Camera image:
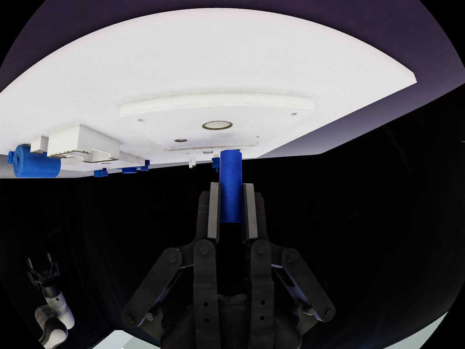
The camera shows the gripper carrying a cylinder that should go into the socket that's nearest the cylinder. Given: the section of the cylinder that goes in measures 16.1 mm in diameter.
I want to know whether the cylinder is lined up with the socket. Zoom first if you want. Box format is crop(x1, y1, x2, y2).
crop(160, 100, 300, 240)
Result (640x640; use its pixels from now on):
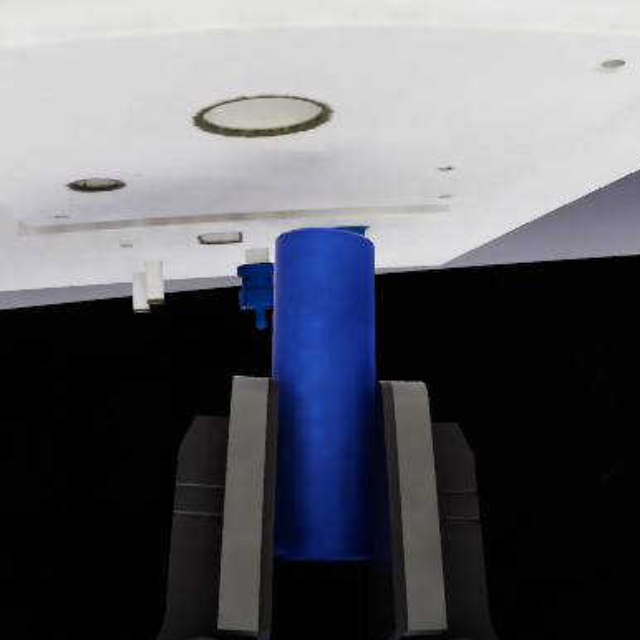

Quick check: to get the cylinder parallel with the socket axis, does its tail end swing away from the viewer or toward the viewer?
away

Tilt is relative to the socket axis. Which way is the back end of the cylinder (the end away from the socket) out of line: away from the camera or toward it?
Toward it

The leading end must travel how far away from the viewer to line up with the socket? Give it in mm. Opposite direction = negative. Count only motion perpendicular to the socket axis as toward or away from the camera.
-10

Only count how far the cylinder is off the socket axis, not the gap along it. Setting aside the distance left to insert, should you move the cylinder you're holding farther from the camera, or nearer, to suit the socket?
Nearer

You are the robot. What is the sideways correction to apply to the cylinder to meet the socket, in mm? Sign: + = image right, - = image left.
-8 mm

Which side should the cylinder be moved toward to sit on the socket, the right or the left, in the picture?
left

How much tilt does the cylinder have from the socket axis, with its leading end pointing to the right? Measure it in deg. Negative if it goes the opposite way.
4

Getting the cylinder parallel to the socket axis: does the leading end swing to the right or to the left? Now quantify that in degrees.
left, 4°
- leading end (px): (324, 239)
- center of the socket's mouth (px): (262, 118)
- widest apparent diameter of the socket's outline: 120 px
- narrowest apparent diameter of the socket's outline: 35 px
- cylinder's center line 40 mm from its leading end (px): (322, 497)
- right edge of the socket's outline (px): (323, 114)
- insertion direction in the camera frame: [-0.06, -1.00, 0.02]
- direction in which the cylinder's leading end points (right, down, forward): [0.01, -0.98, 0.18]
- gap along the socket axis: 17 mm
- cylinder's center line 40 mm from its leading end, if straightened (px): (340, 493)
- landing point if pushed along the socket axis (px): (318, 133)
